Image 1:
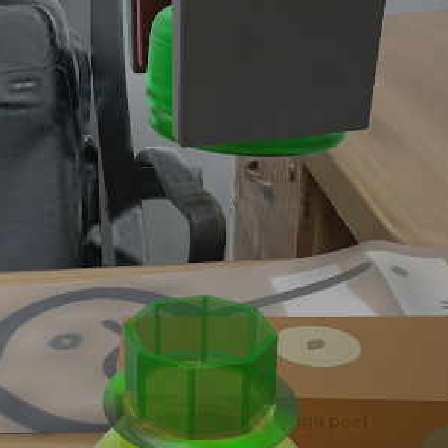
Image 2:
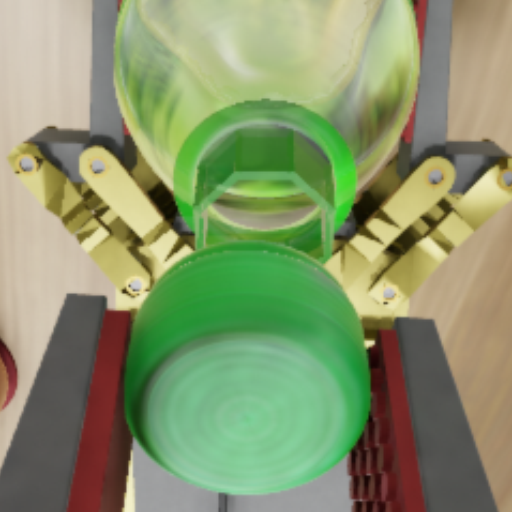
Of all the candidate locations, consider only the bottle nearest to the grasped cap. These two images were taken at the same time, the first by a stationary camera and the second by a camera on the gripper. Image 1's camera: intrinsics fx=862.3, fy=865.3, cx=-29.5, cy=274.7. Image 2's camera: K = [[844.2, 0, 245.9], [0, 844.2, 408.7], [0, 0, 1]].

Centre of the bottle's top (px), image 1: [198, 329]
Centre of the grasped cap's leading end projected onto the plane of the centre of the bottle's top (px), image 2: [251, 195]
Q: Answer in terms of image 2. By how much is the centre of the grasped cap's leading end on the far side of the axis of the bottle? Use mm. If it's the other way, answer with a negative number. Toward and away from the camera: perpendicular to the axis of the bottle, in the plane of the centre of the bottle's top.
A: -7.2
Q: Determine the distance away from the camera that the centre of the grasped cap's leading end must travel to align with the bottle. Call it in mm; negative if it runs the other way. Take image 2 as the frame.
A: 7.2
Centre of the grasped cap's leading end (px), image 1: [244, 128]
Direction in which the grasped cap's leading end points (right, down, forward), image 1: [0.01, 0.90, 0.44]
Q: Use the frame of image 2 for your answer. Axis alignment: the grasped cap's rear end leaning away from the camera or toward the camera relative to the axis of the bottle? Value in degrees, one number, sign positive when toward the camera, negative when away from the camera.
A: 6
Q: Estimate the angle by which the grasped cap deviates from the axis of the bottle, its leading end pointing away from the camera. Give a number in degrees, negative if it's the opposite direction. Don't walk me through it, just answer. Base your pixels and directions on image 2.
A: 6
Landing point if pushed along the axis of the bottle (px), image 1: [237, 318]
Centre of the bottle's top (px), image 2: [264, 234]
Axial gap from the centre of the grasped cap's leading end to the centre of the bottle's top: 32.5 mm
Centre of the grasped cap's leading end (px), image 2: [247, 332]
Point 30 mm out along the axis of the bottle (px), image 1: [200, 154]
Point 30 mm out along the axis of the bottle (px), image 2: [262, 359]
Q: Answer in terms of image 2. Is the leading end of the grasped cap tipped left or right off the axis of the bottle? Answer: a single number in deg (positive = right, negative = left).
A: -1
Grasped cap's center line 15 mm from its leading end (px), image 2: [246, 407]
